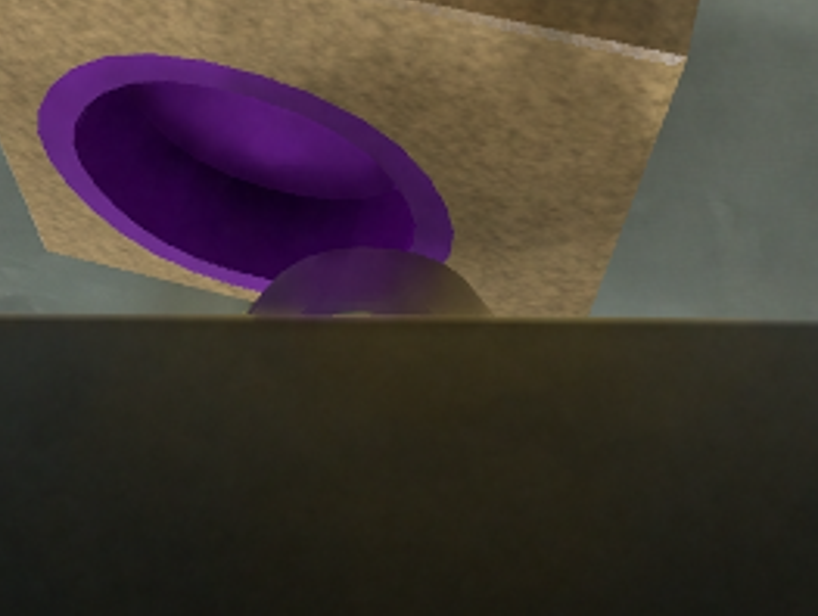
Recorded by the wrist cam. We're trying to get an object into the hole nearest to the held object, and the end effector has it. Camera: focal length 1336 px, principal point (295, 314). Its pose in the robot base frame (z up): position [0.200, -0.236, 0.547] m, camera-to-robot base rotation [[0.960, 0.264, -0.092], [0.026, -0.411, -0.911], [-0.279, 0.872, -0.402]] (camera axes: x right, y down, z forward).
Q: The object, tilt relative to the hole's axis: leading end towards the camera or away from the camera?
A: Away
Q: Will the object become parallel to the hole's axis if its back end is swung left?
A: Yes
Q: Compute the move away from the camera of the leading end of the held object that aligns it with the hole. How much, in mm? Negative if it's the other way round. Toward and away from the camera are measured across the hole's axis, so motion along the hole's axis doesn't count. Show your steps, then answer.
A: Leading end at (366, 330), hole at (240, 194)
Gap along the axis ≈ 15.0 mm
Pushed straight in, it lands at (395, 232)
Its miss has a component of 10.9 px towards the camera
Scale that way ≈ 3.48 px/mm
Offset = 10.9 / 3.48 = 3.1 mm
Answer: 3.1
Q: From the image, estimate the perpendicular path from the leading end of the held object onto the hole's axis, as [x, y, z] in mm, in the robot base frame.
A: [-21.8, -0.8, 0.0]
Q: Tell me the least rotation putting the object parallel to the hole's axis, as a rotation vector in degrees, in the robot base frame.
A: [20, -13, 0]
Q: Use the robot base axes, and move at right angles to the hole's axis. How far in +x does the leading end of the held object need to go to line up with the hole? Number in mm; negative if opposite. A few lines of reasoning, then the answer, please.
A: Move right ≈ -21.6 mm, along [0.99, -0.11, 0.00]
Move away from the camera ≈ 3.1 mm, along [-0.11, -0.99, 0.00]
x: -21.6 × 0.99 + 3.1 × -0.11 = -21.7 mm
Answer: -21.7
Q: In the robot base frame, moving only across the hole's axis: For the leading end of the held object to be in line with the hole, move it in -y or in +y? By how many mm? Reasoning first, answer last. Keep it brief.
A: Move right ≈ -21.6 mm, along [0.99, -0.11, 0.00]
Move away from the camera ≈ 3.1 mm, along [-0.11, -0.99, 0.00]
y: -21.6 × -0.11 + 3.1 × -0.99 = -0.7 mm
Answer: 0.7 mm -y
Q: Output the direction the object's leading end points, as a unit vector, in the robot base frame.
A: [-0.23, -0.35, -0.91]
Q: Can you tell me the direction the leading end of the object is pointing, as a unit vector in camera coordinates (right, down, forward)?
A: [0.03, -0.71, 0.70]
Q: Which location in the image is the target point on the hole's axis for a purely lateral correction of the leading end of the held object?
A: (207, 289)
